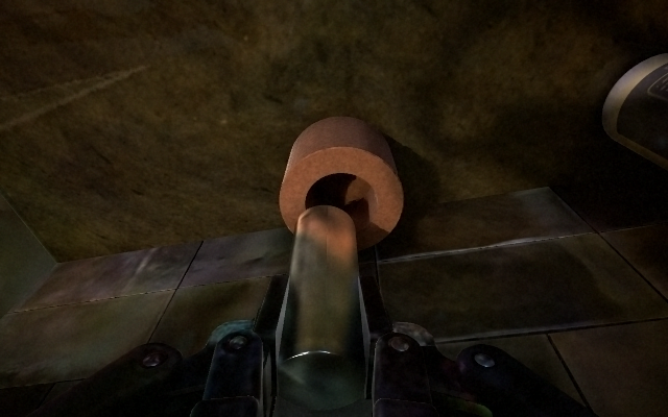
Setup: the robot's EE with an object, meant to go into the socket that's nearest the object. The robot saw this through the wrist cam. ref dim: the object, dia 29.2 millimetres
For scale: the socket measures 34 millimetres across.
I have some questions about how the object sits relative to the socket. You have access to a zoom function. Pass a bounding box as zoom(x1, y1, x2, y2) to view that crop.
zoom(180, 27, 570, 417)
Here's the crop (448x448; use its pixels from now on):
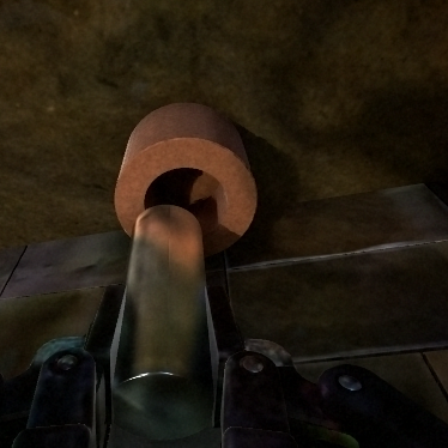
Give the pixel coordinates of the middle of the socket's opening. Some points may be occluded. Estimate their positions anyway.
[185, 205]
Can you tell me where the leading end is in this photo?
[166, 233]
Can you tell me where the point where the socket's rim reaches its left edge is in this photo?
[143, 204]
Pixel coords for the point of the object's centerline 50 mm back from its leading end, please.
[163, 325]
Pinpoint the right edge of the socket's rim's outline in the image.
[227, 205]
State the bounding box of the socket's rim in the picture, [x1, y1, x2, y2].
[144, 167, 227, 238]
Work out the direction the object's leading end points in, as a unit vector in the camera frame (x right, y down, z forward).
[0.00, -0.53, 0.85]
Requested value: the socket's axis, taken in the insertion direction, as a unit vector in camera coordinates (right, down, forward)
[0.01, -0.54, 0.84]
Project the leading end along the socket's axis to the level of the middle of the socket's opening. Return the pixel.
[167, 230]
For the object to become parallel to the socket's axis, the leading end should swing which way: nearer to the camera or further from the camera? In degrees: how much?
nearer, 1 degree
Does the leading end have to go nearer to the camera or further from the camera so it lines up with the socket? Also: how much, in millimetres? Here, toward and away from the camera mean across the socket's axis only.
nearer, 12.7 mm
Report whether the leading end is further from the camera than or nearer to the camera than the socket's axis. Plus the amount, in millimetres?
further, 12.7 mm
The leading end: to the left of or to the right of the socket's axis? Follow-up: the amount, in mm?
left, 7.6 mm
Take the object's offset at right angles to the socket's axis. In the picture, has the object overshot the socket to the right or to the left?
It has overshot to the left.
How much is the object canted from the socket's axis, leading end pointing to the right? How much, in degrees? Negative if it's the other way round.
0
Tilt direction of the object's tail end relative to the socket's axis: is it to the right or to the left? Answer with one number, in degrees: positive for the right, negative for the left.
0
